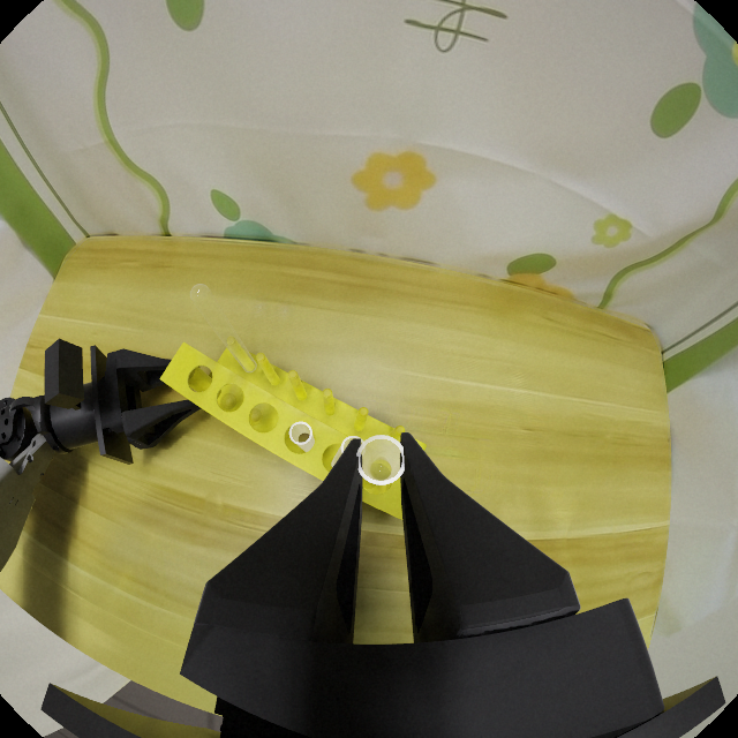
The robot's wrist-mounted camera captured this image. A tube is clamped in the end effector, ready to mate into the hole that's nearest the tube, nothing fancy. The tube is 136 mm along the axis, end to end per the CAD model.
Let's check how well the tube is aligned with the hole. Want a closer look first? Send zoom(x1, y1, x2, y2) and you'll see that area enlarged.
zoom(320, 420, 440, 540)
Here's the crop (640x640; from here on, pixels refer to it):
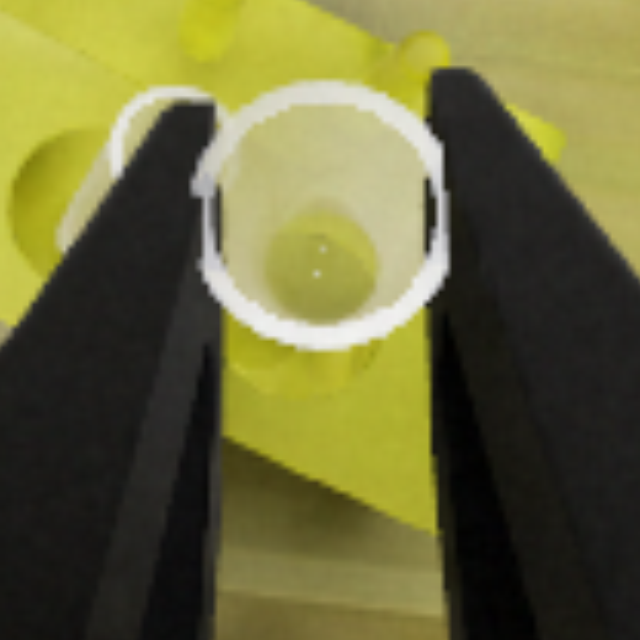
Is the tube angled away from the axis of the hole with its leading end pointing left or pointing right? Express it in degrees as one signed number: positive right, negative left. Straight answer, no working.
6
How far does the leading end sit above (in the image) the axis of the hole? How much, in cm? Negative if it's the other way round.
0.62
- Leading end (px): [321, 268]
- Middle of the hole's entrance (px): [301, 317]
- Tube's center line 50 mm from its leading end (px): [322, 257]
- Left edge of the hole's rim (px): [216, 317]
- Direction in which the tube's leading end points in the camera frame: [0.03, 0.31, 0.95]
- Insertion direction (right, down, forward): [-0.08, 0.32, 0.94]
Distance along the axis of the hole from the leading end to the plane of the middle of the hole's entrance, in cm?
Hard to tell when looking along the axis: roughly 0.20 to 2.80 cm. A look from the side would settle it.
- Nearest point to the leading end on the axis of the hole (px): [313, 316]
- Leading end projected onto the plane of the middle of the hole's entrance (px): [308, 272]
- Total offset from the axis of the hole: 0.63 cm
